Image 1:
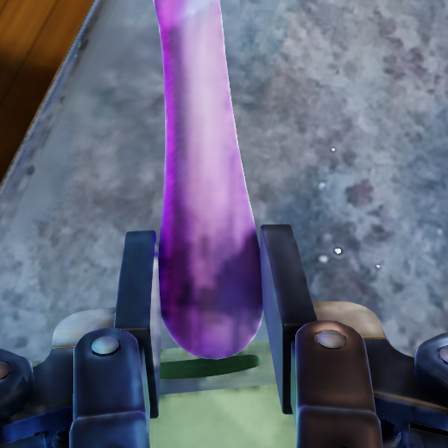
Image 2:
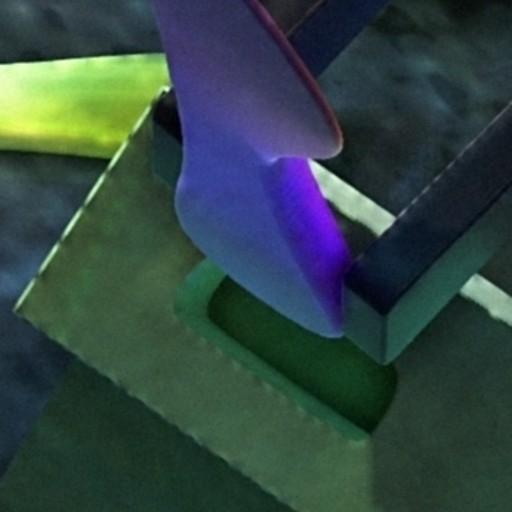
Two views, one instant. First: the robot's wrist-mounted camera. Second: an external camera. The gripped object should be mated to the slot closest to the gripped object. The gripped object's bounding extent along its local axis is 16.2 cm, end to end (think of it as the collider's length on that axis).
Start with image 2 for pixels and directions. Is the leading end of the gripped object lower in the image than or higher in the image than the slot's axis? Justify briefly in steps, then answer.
Leading end at [281, 274], slot at [292, 333]
Gap along the axis ≈ 4.9 mm
Pushed straight in, it lands at [290, 276]
Its miss has a component of 57.9 px toward the top of the picture
Scale that way ≈ 8.4 px/mm
Offset = 57.9 / 8.4 = 6.9 mm
Answer: higher
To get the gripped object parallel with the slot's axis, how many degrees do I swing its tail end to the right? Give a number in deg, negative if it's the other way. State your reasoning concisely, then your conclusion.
Leading end at [281, 274]
50 mm back along its center line: [255, 175]
If it were straight, that would be at [183, 256]
The difference has a component of 68.6 px to the right
At about 8.94 px/mm, that's 68.6 / 8.94 = 7.7 mm
Its tail end leans asin(7.7 / 50) = 9° that way, so its leading end points to the left
Answer: -9
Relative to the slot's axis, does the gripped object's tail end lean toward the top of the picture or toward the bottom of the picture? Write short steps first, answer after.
Leading end at [281, 274]
50 mm back along its center line: [255, 175]
If it were straight, that would be at [183, 256]
The difference has a component of 79.8 px toward the top of the picture
At about 9.15 px/mm, that's 79.8 / 9.15 = 8.7 mm
Its tail end leans asin(8.7 / 50) = 10° that way, so its leading end points toward the bottom of the picture
Answer: up
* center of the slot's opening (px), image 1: [199, 367]
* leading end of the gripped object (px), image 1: [218, 352]
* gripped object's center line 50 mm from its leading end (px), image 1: [199, 145]
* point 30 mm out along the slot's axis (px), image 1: [188, 242]
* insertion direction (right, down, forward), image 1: [0.09, 0.99, 0.05]
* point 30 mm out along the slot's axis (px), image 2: [236, 326]
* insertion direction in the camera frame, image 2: [0.26, 0.04, 0.96]
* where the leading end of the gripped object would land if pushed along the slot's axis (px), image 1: [220, 374]
